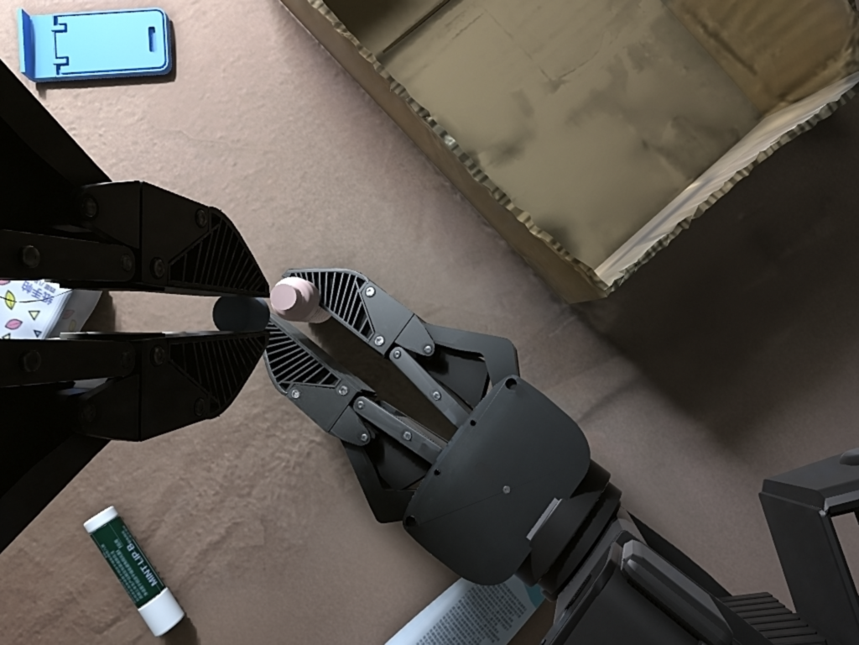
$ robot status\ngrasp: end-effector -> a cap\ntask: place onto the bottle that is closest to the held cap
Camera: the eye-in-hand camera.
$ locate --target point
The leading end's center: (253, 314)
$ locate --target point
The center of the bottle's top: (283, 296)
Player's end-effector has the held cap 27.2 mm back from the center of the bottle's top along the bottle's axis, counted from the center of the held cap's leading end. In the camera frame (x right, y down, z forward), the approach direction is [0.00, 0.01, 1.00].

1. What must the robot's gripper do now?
Tilt the cap's back end 2° toward the top of the picture and 14° to the near side, pivoting on its leading end. Move the cap 9.1 mm toward the top of the picture and 2.5 mm to the near side. Then push it straight on.
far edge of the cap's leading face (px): (236, 312)
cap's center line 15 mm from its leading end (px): (229, 314)
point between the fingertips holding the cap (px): (237, 314)
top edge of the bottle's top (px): (285, 283)
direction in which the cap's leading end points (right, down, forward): [0.25, 0.01, 0.97]
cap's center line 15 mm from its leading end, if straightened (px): (239, 313)
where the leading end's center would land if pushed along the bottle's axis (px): (274, 316)
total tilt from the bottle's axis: 15°
